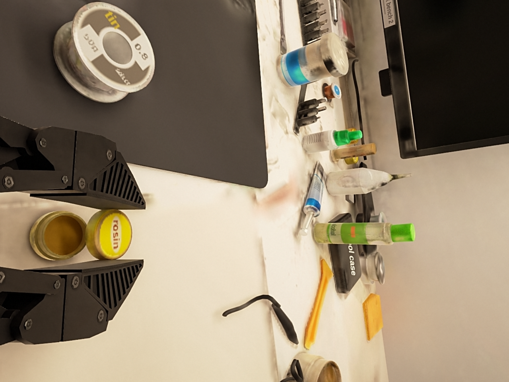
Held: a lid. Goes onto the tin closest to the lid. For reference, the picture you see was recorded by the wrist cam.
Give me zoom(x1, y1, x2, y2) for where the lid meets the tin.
zoom(30, 170, 170, 310)
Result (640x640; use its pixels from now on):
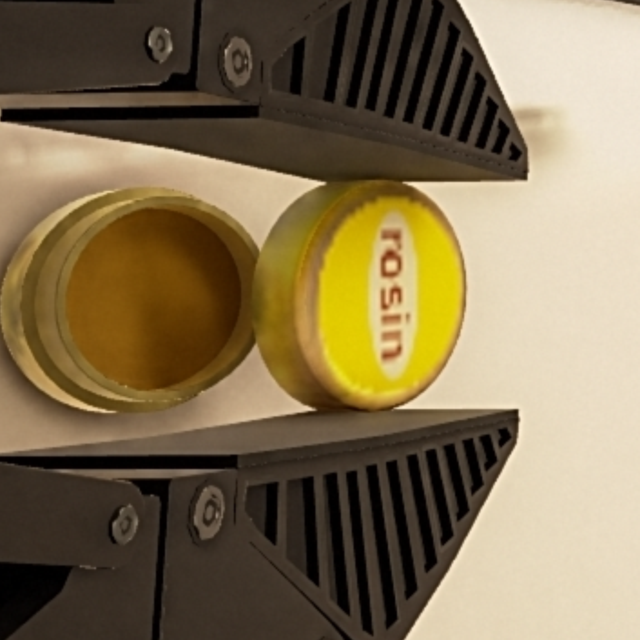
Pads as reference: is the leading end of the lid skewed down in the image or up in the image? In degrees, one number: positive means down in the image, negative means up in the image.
0
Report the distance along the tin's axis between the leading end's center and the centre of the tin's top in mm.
17.8 mm
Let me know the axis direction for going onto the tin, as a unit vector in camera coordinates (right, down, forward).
[-0.79, 0.11, 0.61]
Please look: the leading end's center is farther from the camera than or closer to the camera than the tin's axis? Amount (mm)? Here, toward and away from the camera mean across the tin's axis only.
Farther, 14.4 mm
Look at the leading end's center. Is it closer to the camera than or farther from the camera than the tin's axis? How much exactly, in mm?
Farther, 14.4 mm
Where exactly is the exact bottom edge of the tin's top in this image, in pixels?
[168, 401]
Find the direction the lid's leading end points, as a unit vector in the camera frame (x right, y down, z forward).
[-0.94, 0.06, 0.35]
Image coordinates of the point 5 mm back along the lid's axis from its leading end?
[374, 294]
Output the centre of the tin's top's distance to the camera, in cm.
23.2 cm
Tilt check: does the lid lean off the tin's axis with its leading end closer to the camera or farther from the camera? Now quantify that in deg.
Closer, 17°
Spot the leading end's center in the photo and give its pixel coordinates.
[344, 295]
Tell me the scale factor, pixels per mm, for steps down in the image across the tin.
7.7
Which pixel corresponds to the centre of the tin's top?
[168, 297]
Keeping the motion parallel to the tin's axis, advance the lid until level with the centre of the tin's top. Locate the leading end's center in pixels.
[277, 298]
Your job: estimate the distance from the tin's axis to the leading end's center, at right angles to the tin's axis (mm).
14.5 mm
